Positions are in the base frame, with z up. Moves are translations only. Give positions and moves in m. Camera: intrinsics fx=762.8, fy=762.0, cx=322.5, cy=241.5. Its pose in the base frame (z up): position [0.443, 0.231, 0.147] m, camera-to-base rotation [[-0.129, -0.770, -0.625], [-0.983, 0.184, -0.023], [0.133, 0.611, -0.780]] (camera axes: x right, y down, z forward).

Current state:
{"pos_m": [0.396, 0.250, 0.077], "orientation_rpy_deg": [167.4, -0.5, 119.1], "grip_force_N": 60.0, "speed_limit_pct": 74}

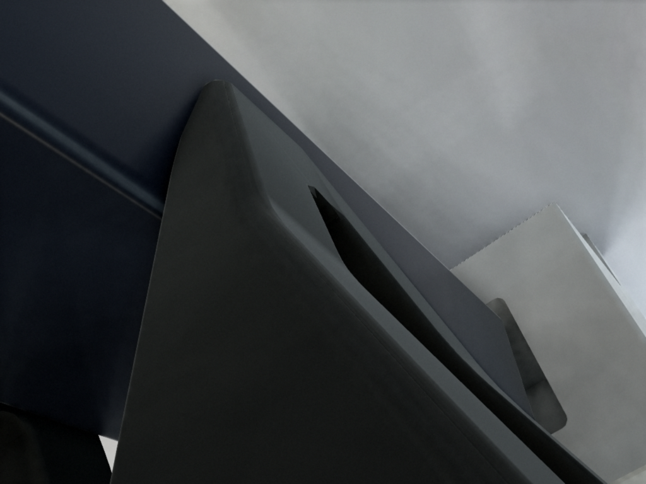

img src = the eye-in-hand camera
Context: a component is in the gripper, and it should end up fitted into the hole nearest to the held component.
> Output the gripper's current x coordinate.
0.396 m
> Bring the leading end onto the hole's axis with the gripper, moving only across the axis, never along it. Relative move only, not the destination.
[0.002, -0.002, -0.004]
